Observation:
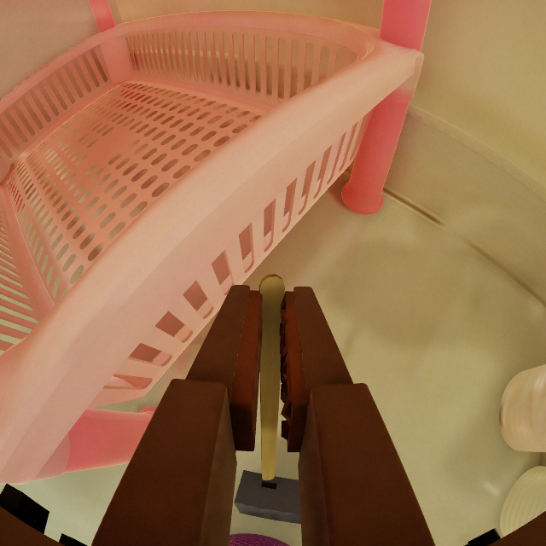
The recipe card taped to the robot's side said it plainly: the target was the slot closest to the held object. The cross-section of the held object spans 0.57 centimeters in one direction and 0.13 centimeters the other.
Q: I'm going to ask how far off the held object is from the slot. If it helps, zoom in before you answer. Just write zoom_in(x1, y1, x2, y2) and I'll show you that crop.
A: zoom_in(240, 420, 340, 520)
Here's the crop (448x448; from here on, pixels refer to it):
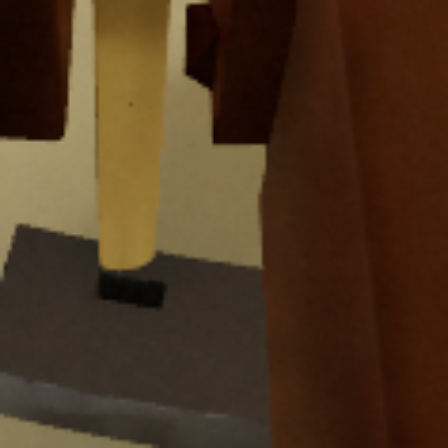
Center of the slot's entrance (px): [129, 290]
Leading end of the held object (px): [126, 264]
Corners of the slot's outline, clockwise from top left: [99, 270], [166, 283], [160, 310], [92, 297]
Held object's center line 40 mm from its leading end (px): [129, 88]
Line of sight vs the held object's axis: 22.7°
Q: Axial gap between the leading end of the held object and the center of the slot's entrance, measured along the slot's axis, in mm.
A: Hard to tell when looking along the axis: roughly 3 to 19 mm. A look from the side would help.
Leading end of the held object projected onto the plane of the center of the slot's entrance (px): [125, 289]
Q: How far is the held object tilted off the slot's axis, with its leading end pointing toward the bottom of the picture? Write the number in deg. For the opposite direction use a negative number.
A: 7.7
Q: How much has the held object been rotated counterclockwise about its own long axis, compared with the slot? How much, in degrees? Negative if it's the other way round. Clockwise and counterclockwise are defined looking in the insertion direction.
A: 21.2
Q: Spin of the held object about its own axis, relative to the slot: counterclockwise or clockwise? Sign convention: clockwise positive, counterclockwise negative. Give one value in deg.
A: -21.2
